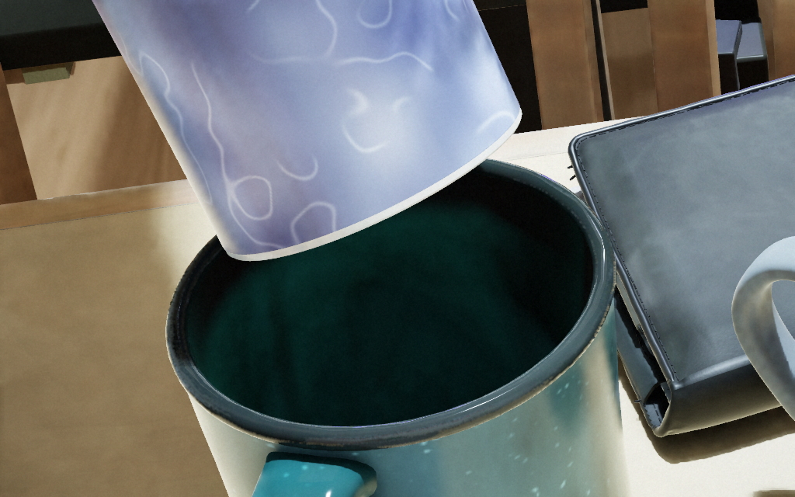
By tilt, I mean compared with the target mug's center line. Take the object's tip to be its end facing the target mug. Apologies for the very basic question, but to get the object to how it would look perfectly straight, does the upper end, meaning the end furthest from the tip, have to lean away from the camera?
No
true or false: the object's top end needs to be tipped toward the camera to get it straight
true
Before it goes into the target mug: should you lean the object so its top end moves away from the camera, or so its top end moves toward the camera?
toward
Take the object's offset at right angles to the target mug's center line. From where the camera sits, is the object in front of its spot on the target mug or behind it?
behind
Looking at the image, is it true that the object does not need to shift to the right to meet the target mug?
Yes
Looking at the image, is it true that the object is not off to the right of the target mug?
No
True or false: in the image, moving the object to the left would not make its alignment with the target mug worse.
True
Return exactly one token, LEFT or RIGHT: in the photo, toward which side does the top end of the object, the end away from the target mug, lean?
LEFT
